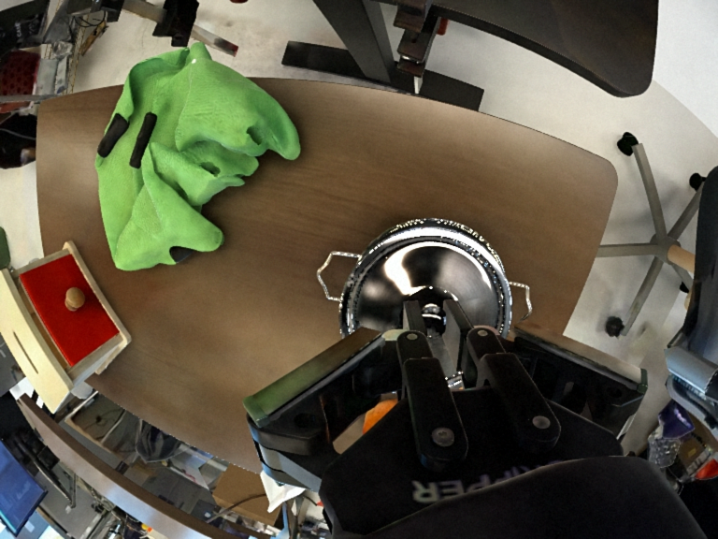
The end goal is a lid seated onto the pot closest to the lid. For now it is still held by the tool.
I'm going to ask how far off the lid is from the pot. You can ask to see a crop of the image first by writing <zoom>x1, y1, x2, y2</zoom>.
<zoom>300, 160, 570, 430</zoom>
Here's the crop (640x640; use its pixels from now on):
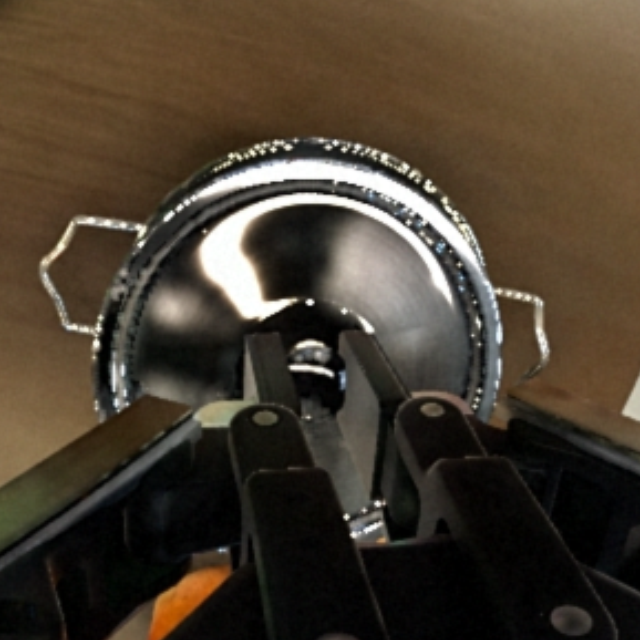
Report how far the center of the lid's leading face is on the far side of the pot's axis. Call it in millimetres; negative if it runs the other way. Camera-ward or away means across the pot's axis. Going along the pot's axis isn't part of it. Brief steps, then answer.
Leading end at (303, 370), pot at (305, 327)
Gap along the axis ≈ 24.6 mm
Pushed straight on, it lands at (300, 325)
Its miss has a component of 2.2 px towards the camera
Scale that way ≈ 3.46 px/mm
Offset = 2.2 / 3.46 = 0.6 mm
Answer: -0.6
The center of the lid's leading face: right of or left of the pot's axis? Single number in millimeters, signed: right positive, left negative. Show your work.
Leading end at (303, 370), pot at (305, 327)
Gap along the axis ≈ 24.6 mm
Pushed straight on, it lands at (300, 325)
Its miss has a component of 5.1 px left
Scale that way ≈ 3.8 px/mm
Offset = 5.1 / 3.8 = 1.3 mm
Answer: -1.3
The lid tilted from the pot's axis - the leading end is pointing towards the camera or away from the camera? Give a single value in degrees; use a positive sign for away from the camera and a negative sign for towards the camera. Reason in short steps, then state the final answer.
Leading end at (303, 370)
10 mm back along its center line: (310, 382)
If it were straight, that would be at (304, 392)
The difference has a component of 8.0 px towards the camera
At about 3.93 px/mm, that's 8.0 / 3.93 = 2.0 mm
Its rear end leans asin(2.0 / 10) = 12° that way, so its leading end points away from the camera
Answer: 12
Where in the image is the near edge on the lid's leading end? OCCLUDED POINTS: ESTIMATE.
(281, 186)
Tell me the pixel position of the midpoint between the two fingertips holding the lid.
(306, 371)
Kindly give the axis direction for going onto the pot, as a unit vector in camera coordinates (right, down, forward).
[0.16, -0.34, 0.93]
